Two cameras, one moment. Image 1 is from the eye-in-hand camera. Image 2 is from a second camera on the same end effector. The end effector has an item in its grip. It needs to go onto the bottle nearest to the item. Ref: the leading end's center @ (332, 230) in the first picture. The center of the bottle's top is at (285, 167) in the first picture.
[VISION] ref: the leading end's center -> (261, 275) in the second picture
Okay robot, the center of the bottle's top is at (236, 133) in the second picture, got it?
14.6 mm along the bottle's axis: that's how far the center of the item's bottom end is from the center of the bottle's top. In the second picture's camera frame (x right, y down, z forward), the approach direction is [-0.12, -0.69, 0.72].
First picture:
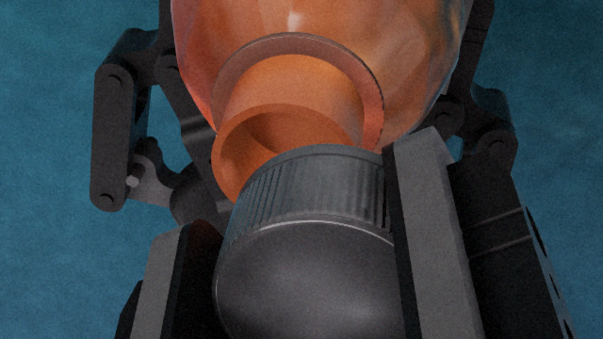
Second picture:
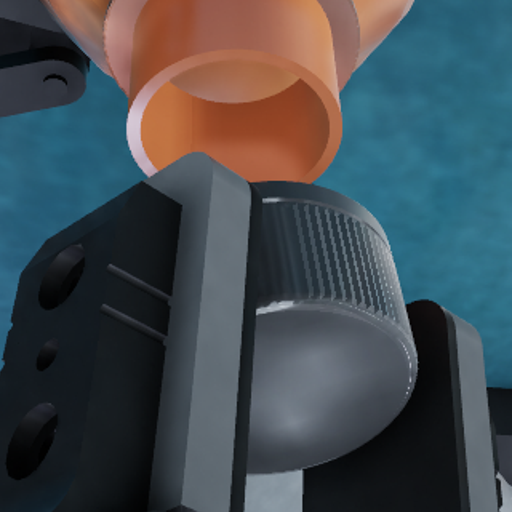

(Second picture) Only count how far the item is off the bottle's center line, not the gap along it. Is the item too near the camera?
No
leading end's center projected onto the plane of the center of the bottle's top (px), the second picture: (257, 184)
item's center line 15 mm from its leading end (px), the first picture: (324, 298)
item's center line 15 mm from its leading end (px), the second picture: (277, 381)
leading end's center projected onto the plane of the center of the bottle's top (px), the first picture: (339, 171)
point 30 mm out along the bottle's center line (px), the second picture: (242, 337)

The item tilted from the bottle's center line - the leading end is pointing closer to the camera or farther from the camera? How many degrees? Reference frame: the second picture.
farther, 1 degree
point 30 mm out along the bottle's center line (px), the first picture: (257, 301)
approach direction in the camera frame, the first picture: [0.11, -0.59, 0.80]

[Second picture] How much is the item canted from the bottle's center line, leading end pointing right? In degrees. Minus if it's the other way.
-5

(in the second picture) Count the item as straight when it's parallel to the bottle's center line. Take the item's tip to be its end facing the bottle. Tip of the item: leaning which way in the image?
Left

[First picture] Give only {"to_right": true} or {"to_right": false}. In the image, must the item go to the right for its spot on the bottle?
{"to_right": false}

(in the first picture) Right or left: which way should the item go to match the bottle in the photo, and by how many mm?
Left, 8.9 mm
